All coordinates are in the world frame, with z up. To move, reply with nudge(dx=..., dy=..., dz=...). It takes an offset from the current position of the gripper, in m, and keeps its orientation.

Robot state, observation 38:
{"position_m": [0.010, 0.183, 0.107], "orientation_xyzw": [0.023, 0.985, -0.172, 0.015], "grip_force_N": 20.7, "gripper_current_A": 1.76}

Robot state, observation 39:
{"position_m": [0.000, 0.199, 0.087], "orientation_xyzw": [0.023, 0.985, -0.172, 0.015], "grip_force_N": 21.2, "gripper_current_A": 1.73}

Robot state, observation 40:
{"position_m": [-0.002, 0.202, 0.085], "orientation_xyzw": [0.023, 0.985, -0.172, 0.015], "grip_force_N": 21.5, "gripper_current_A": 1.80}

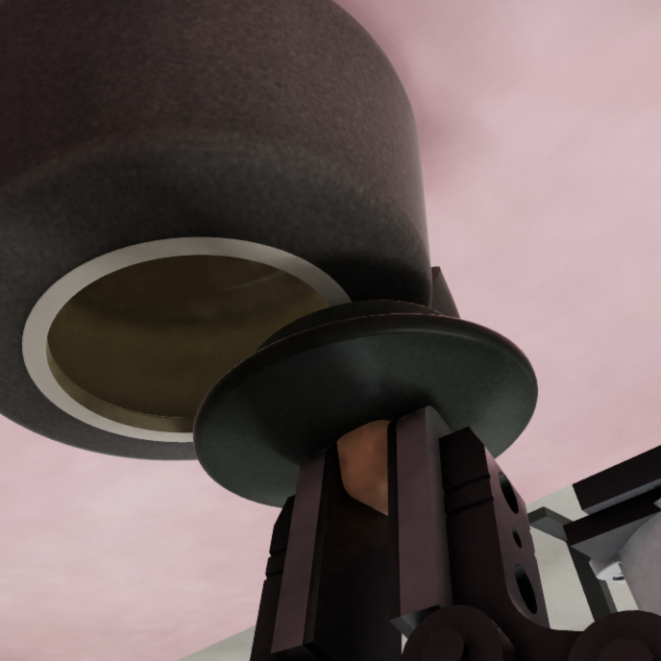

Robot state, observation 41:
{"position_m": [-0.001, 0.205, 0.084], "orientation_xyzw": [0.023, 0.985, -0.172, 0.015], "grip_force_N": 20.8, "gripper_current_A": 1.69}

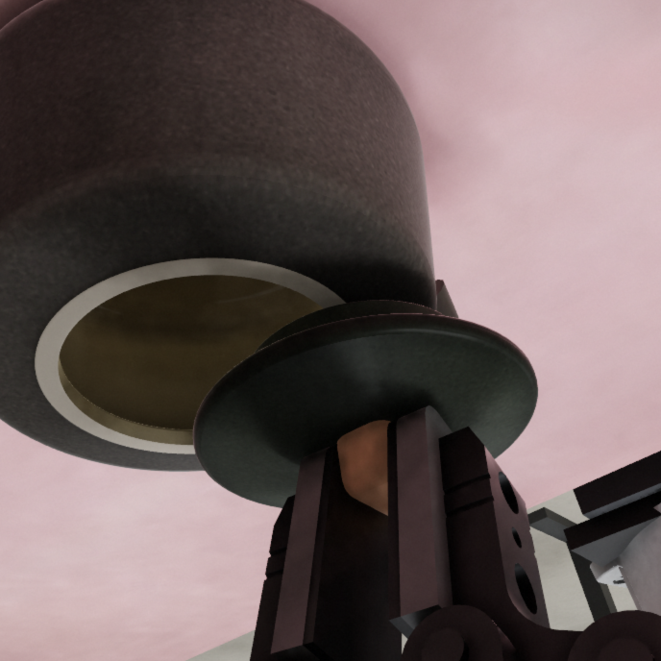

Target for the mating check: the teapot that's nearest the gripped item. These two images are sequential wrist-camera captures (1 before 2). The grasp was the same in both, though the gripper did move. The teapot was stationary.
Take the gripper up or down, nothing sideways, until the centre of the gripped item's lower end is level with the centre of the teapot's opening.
nudge(dx=0.000, dy=0.000, dz=-0.002)
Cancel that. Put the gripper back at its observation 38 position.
nudge(dx=0.011, dy=-0.022, dz=0.023)
